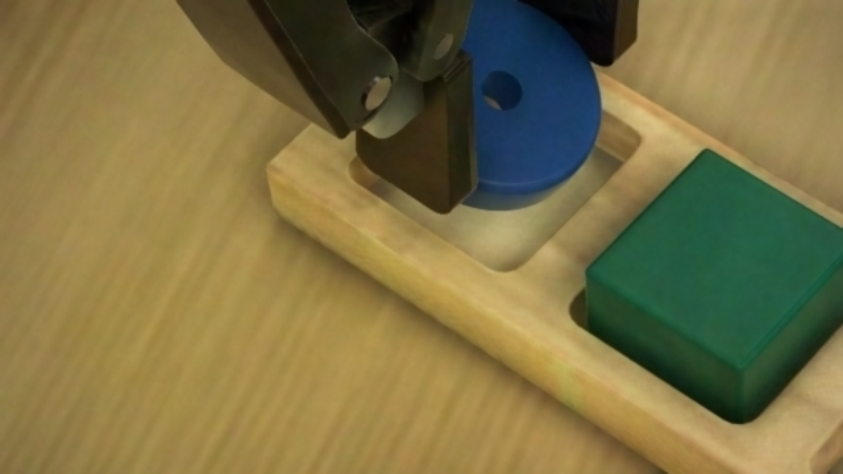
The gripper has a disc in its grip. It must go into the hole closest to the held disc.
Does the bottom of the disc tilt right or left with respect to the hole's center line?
Left
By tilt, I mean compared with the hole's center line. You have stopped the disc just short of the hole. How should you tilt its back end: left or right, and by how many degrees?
Left, 21°
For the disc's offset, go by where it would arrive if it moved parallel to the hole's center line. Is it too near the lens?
Yes
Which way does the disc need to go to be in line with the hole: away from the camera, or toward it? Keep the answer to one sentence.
It needs to go away from the camera.
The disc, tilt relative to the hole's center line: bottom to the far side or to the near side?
Far side
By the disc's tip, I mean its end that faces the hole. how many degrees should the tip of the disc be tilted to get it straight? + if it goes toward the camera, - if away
+15°
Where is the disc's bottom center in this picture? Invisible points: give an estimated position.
(482, 114)
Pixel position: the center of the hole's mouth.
(493, 154)
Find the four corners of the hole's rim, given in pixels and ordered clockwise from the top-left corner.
(338, 171), (481, 37), (648, 137), (506, 280)
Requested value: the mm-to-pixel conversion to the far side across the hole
4.4
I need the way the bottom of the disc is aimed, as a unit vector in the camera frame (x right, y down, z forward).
[-0.30, 0.38, 0.88]
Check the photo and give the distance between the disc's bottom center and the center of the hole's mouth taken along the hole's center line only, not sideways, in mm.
13 mm
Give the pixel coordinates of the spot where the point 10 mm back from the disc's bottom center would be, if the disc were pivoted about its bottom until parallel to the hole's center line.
(479, 78)
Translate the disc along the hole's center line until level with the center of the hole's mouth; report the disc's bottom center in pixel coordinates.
(486, 159)
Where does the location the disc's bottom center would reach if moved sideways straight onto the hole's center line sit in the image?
(489, 109)
